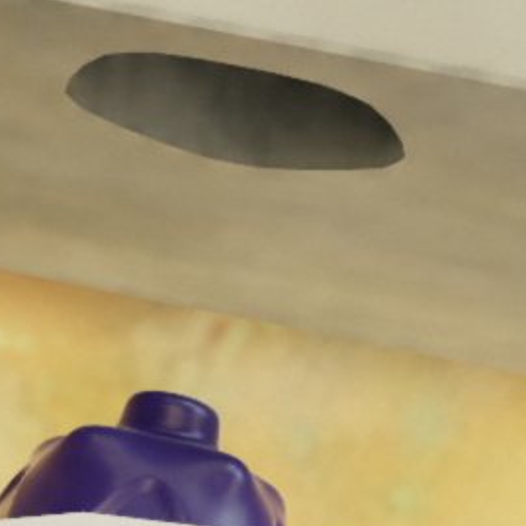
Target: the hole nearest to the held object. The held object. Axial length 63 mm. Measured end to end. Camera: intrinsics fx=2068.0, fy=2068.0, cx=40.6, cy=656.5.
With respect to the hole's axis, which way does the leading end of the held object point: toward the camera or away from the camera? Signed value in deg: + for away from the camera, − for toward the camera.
3

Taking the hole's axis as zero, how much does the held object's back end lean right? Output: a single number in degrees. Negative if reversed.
-1

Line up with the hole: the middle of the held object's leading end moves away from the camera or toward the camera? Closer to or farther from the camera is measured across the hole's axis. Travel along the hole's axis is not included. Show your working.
Leading end at (176, 396), hole at (234, 116)
Gap along the axis ≈ 21.5 mm
Pushed straight in, it lands at (238, 110)
Its miss has a component of 7.4 px toward the camera
Scale that way ≈ 3.82 px/mm
Offset = 7.4 / 3.82 = 1.9 mm
So: away

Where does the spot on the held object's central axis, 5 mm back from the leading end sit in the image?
(161, 462)

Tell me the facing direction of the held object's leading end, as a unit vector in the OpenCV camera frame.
[0.23, -0.97, 0.05]

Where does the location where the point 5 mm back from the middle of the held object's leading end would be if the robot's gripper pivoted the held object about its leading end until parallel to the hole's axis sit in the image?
(162, 462)

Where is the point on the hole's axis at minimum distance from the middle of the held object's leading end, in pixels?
(173, 399)
